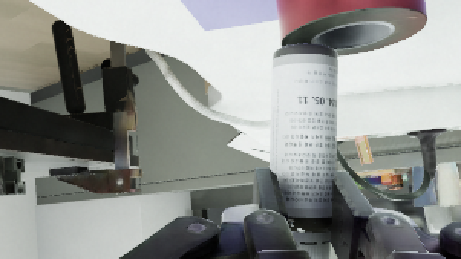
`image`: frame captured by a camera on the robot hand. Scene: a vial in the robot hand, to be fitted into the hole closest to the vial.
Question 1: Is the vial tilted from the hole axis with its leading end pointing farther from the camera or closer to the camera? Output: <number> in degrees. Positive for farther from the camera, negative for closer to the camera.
0
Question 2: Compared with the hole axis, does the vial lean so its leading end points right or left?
Right
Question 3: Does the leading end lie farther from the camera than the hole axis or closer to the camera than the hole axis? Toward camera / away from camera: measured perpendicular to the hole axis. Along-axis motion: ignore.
Closer
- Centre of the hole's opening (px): [352, 36]
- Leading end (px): [305, 51]
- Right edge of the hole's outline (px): [390, 31]
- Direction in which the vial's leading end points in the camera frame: [0.03, -1.00, 0.02]
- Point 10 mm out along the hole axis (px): [355, 63]
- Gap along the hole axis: 4.0 mm
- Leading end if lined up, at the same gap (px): [353, 47]
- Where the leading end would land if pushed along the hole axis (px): [304, 40]
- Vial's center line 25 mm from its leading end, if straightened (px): [312, 119]
